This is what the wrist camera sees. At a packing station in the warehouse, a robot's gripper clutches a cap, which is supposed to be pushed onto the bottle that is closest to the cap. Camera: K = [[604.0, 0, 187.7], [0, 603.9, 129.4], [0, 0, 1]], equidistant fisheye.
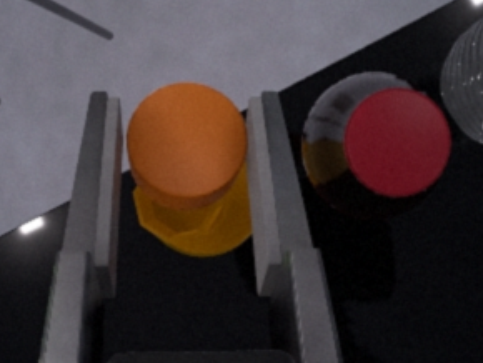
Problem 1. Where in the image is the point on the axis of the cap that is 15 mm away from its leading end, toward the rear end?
(187, 140)

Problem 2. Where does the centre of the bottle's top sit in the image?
(174, 200)

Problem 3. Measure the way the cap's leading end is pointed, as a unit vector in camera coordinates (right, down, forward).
[-0.04, 0.30, 0.95]

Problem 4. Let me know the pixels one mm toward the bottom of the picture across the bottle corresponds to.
3.2

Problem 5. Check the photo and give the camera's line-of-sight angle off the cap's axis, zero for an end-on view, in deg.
15 deg

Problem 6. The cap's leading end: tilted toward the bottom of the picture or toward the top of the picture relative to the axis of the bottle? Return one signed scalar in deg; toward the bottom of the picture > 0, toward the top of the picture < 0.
15

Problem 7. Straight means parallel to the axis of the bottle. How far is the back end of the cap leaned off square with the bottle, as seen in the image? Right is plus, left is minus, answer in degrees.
15°

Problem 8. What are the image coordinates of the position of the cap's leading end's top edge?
(184, 102)

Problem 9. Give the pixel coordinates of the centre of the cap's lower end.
(184, 155)

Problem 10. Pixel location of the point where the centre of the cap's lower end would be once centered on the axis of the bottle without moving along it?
(164, 203)

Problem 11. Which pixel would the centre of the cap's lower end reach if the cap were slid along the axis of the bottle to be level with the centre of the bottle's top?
(193, 155)

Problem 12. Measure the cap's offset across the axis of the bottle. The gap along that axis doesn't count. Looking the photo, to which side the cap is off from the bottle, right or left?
Right

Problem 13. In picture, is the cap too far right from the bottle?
Yes

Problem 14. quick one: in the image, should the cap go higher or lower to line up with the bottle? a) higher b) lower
b

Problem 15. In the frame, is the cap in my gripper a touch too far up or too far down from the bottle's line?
up
